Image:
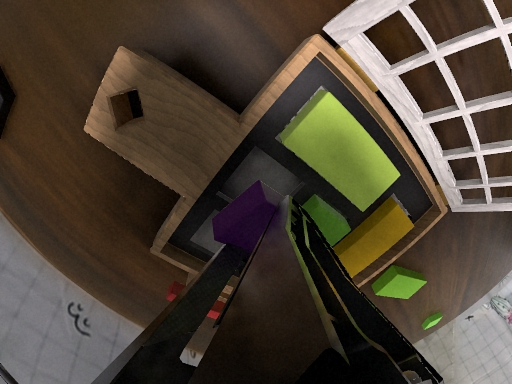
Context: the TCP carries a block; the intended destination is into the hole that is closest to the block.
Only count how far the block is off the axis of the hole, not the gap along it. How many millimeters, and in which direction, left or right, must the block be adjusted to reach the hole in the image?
2.8 mm, right
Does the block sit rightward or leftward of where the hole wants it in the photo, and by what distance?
Leftward, 2.8 mm
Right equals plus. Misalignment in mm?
-2.8 mm
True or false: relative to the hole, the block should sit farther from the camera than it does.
False
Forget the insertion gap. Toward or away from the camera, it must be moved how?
Toward the camera
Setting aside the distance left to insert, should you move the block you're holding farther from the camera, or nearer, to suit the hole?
Nearer
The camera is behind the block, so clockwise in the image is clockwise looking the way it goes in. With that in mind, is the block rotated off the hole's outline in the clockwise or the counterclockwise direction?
It's rotated off in the clockwise direction.
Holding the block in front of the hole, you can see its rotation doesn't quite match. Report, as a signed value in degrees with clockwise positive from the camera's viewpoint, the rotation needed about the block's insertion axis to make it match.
-6.6 degrees
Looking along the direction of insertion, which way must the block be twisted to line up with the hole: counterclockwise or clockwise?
counterclockwise
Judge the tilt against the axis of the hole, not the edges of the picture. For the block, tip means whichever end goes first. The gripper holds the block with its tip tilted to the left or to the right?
The tip is tilted to the left.
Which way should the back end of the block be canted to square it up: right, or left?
It should be canted left.
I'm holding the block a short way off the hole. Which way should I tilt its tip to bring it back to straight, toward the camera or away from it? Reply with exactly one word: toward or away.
away
